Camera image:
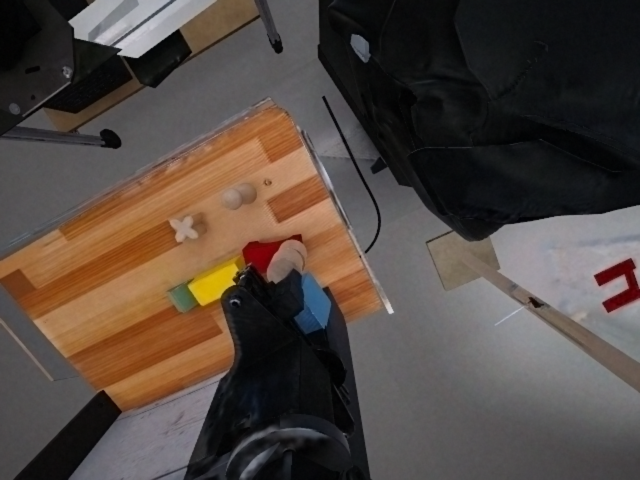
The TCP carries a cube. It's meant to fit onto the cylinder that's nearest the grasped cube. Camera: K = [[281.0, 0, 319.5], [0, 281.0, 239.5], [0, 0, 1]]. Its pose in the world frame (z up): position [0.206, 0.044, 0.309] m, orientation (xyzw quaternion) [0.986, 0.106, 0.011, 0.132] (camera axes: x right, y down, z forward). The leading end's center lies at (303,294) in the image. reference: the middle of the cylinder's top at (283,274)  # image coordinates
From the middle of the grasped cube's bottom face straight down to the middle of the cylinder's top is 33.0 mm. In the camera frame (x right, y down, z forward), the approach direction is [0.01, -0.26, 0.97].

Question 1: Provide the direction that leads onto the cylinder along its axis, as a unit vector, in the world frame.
[0.00, 0.00, -1.00]
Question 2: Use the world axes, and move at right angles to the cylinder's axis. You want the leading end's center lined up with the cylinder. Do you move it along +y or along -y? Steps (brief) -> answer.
Move right ≈ -18.5 mm, along [1.00, -0.03, 0.00]
Move to the far side ≈ 3.0 mm, along [-0.03, -1.00, 0.00]
y: -18.5 × -0.03 + 3.0 × -1.0 = -2.4 mm
Answer: -y
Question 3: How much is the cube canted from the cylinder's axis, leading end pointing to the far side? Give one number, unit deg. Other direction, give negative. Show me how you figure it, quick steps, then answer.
If it were straight, the cube would be seen about 26° from end-on
It's seen about 37° from end-on
Its back end leans 37 - 26 = 11° to the far side, so its leading end points to the near side
Answer: -11
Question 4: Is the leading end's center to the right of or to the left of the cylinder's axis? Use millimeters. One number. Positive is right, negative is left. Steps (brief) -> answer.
Leading end at (303,294), cylinder at (283,274)
Gap along the axis ≈ 33.0 mm
Pushed straight on, it lands at (306,276)
Its miss has a component of 22.2 px right
Scale that way ≈ 1.2 px/mm
Offset = 22.2 / 1.2 = 18.5 mm
Answer: +18.5
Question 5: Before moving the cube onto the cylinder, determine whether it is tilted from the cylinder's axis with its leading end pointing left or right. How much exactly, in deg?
7 degrees right
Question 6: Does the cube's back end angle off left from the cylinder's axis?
yes
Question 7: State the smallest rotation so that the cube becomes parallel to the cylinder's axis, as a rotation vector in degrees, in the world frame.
[-11, 7, 0]
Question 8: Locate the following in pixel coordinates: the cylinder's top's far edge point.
(280,289)
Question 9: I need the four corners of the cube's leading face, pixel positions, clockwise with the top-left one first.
(276,285), (308,270), (331,302), (298,316)
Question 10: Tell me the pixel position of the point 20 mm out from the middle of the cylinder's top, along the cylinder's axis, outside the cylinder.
(280,284)
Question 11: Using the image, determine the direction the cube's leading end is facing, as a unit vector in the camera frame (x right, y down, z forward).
[0.16, -0.41, 0.90]
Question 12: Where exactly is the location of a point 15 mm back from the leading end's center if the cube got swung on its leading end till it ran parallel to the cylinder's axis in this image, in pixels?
(302,304)
